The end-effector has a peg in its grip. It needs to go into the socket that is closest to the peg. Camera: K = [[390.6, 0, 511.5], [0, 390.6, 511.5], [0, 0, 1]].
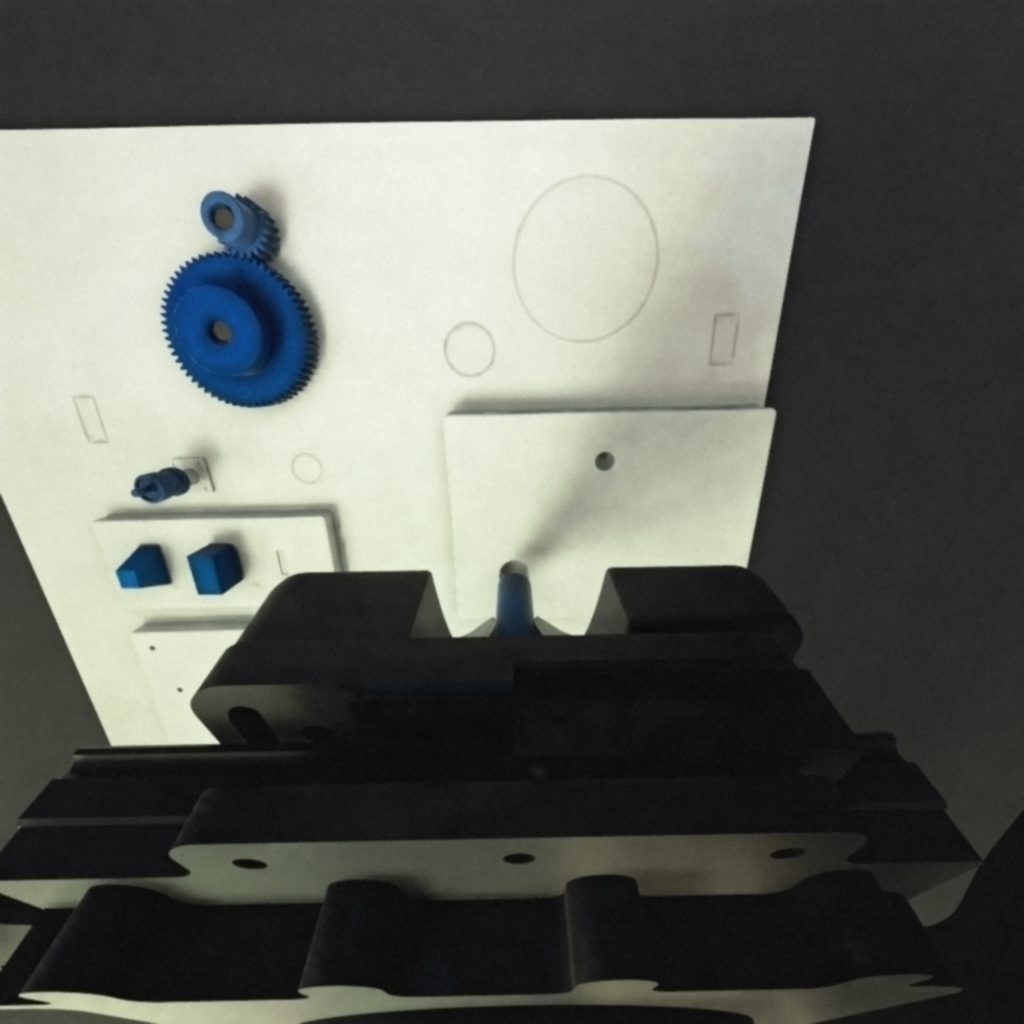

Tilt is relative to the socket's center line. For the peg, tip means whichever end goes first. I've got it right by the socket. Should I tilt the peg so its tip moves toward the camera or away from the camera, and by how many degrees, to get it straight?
Tip away from the camera, 2°
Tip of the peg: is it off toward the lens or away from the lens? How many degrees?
Toward the lens, 2°
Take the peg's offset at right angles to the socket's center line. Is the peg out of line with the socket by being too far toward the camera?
Yes
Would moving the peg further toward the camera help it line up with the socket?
No
